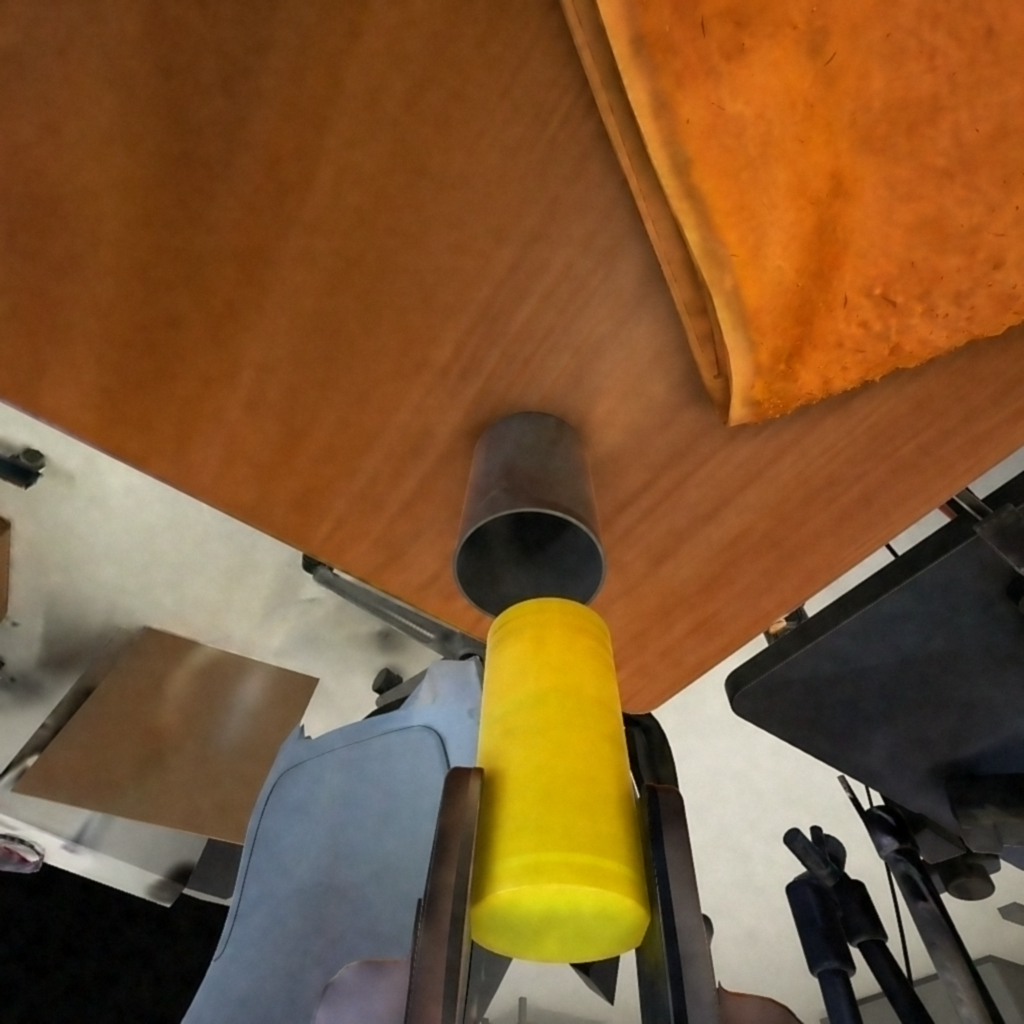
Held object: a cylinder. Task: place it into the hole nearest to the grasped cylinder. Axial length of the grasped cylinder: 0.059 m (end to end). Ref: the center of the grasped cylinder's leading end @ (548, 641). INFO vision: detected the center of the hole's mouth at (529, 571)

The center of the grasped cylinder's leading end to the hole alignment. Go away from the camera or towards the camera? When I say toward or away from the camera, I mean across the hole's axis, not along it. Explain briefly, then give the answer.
Leading end at (548, 641), hole at (529, 571)
Gap along the axis ≈ 28.3 mm
Pushed straight in, it lands at (546, 566)
Its miss has a component of 5.3 px towards the camera
Scale that way ≈ 2.7 px/mm
Offset = 5.3 / 2.7 = 2.0 mm
So: Away

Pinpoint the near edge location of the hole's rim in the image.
(528, 511)

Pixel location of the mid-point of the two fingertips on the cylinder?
(558, 801)

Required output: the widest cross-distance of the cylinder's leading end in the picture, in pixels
122 px

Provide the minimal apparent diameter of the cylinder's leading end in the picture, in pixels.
85 px

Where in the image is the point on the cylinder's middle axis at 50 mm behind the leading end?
(555, 865)

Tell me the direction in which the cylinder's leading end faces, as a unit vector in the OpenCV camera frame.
[0.03, -0.57, 0.82]

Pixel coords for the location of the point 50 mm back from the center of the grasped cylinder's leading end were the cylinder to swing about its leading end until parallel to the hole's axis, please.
(554, 865)

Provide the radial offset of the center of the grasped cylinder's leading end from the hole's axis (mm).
5.3 mm
